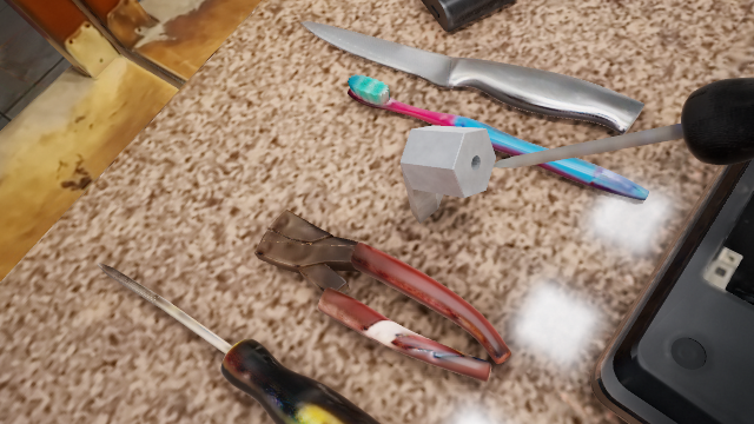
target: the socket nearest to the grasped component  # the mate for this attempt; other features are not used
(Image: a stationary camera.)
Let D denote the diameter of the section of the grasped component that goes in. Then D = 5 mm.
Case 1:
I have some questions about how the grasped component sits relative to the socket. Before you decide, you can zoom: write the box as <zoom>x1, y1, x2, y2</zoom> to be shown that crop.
<zoom>450, 110, 570, 230</zoom>
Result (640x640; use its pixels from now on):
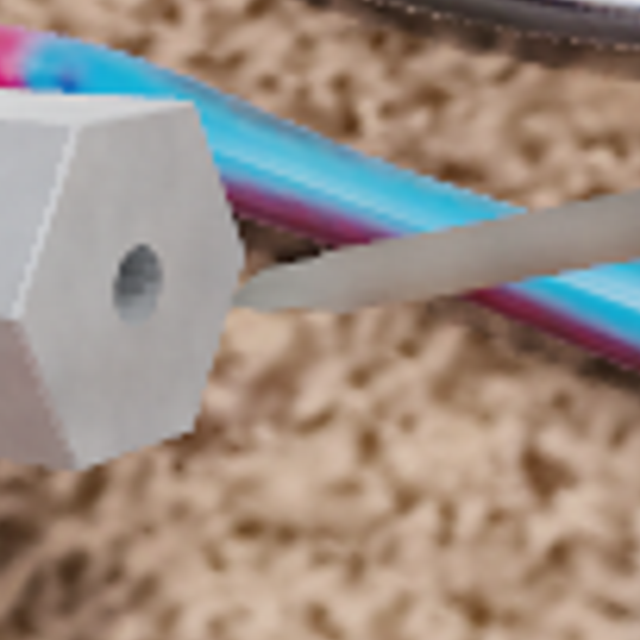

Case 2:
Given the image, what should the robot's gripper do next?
Swing the grasped component's tail end 14 deg toward the bottom of the picture and 7 deg to the far side, pivoting on its leading end. Shift the grasped component 7 mm to the near side. Then slide it straight in.

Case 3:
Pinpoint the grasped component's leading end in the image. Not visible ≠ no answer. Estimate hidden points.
(234, 301)

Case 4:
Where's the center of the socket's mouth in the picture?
(138, 285)

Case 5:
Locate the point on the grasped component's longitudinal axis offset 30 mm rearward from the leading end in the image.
(562, 239)

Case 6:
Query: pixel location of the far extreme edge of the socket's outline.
(161, 288)

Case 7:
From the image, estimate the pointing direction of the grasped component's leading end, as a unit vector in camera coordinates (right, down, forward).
[-0.62, 0.08, 0.78]

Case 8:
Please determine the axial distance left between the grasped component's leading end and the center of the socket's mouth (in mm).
4 mm

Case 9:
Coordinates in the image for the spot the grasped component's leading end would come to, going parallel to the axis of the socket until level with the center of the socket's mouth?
(187, 295)

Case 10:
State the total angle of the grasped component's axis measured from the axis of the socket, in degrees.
16 deg
